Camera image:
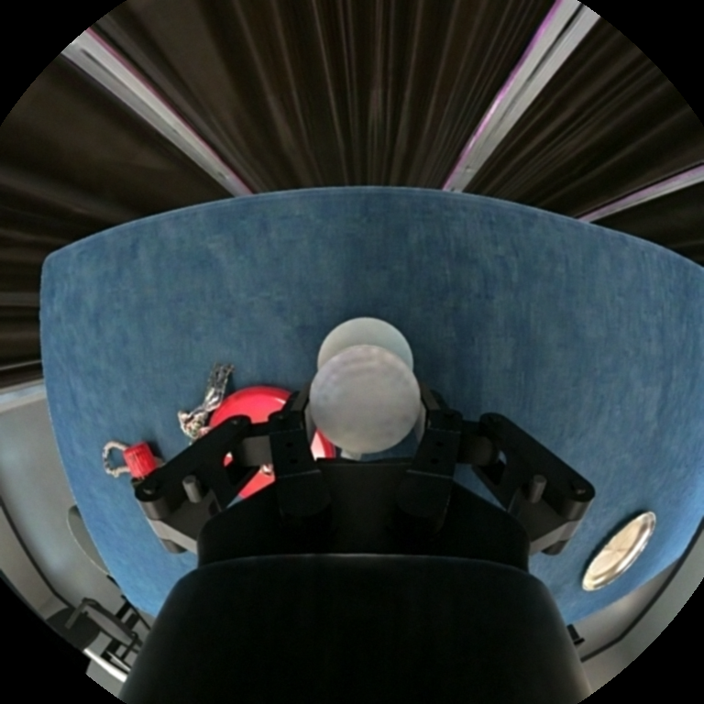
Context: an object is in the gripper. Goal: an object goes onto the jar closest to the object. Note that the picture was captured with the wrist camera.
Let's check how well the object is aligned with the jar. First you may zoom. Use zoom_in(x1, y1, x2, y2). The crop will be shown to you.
zoom_in(230, 240, 490, 500)
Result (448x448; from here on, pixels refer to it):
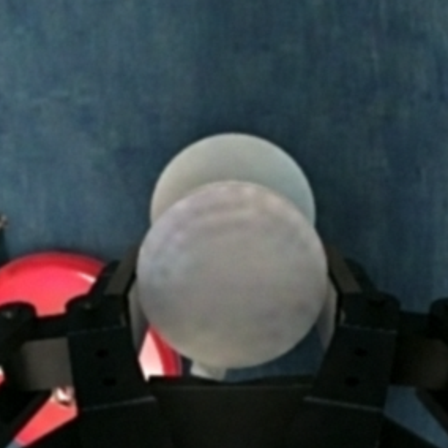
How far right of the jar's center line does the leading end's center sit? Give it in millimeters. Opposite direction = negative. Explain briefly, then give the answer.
Leading end at (232, 271), jar at (232, 217)
Gap along the axis ≈ 5.0 mm
Pushed straight on, it lands at (232, 267)
Its miss has a component of 0.2 px left
Scale that way ≈ 3.42 px/mm
Offset = 0.2 / 3.42 = 0.1 mm
Final answer: -0.1
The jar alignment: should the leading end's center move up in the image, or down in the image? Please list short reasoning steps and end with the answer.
Leading end at (232, 271), jar at (232, 217)
Gap along the axis ≈ 5.0 mm
Pushed straight on, it lands at (232, 267)
Its miss has a component of 49.8 px down in the image
Scale that way ≈ 3.34 px/mm
Offset = 49.8 / 3.34 = 14.9 mm
Final answer: up
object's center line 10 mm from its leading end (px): (231, 281)
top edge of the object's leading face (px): (232, 180)
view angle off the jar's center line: 10°
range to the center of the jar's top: 14.4 cm
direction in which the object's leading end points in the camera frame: [0.05, -0.12, 0.99]
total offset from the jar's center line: 14.9 mm
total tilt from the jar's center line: 0°
